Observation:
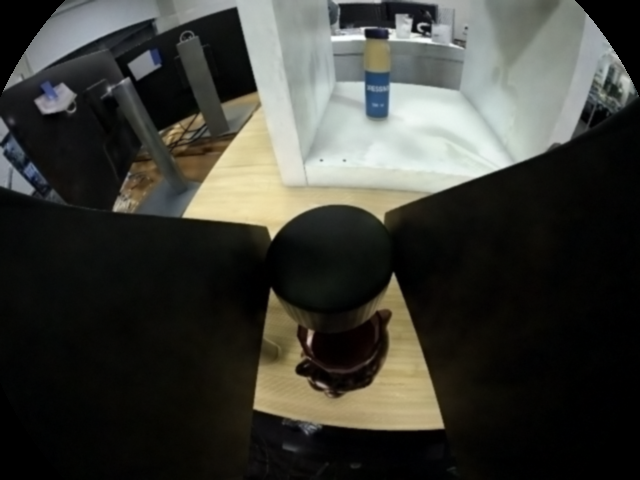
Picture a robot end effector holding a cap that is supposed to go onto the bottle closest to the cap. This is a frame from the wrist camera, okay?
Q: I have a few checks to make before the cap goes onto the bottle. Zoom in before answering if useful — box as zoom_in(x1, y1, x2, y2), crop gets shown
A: zoom_in(220, 220, 430, 430)
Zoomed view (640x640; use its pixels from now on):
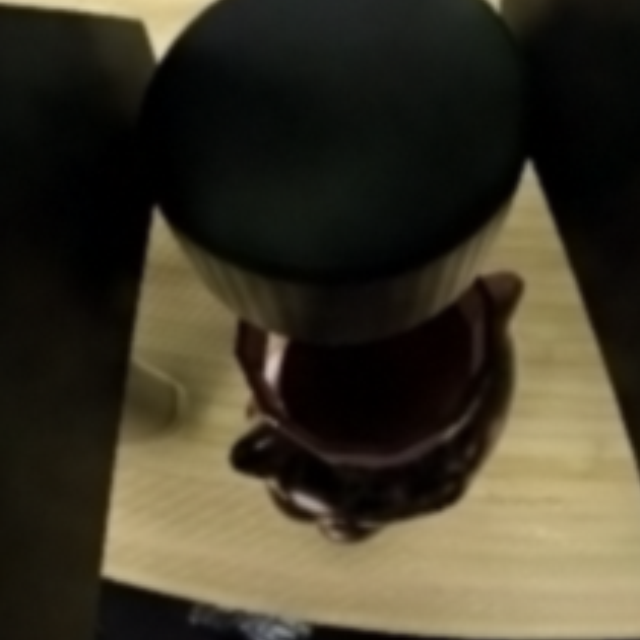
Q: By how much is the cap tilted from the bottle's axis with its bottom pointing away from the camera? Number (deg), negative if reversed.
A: 1
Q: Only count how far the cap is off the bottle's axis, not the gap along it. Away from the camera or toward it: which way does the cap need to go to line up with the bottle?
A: toward
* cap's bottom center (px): (341, 180)
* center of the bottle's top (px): (364, 327)
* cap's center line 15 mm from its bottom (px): (332, 113)
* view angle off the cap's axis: 26°
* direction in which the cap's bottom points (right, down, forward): [0.10, 0.57, 0.81]
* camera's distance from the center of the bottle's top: 9.6 cm
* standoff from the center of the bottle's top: 17.5 mm
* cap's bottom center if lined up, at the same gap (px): (358, 285)
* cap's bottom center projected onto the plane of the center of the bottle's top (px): (350, 238)
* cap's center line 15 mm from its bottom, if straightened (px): (331, 111)
